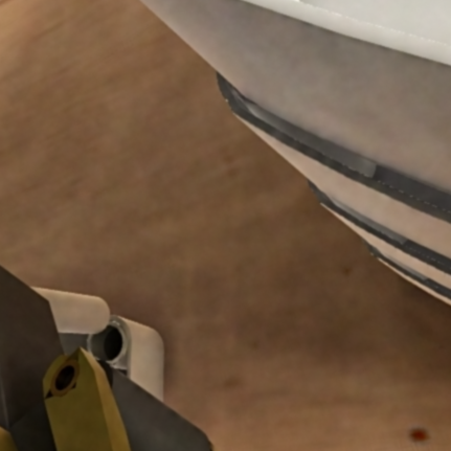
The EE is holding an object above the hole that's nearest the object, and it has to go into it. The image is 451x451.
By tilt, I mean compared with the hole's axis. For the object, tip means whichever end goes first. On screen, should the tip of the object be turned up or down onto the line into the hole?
down
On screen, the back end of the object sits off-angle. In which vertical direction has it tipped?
Down
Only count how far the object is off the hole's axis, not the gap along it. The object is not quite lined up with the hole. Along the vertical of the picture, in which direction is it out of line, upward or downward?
Upward
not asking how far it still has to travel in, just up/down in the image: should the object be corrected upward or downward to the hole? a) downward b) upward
a
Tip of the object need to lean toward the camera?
Yes
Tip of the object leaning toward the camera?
No
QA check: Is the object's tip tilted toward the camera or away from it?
The tip is tilted 5° away from the camera.
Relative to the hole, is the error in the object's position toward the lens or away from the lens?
Toward the lens
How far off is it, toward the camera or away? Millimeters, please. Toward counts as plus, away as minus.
+1.2 mm
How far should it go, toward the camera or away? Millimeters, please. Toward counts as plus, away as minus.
-1.2 mm
